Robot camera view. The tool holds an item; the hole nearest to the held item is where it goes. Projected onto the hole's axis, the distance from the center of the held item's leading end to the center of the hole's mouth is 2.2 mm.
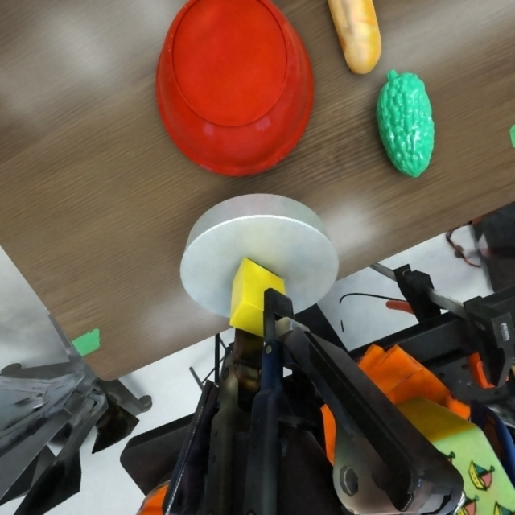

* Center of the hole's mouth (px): (260, 281)
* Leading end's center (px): (258, 280)
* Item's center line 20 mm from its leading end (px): (258, 301)
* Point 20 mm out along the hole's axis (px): (261, 302)
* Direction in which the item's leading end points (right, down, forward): [-0.02, -0.68, 0.73]
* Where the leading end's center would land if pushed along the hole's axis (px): (258, 278)
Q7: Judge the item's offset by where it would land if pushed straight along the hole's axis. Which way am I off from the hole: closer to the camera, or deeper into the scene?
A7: Closer to the camera.
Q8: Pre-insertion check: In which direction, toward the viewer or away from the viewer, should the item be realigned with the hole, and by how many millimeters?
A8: Away from the viewer, 4 mm
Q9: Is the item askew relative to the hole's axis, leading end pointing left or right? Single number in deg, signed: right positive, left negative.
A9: 1
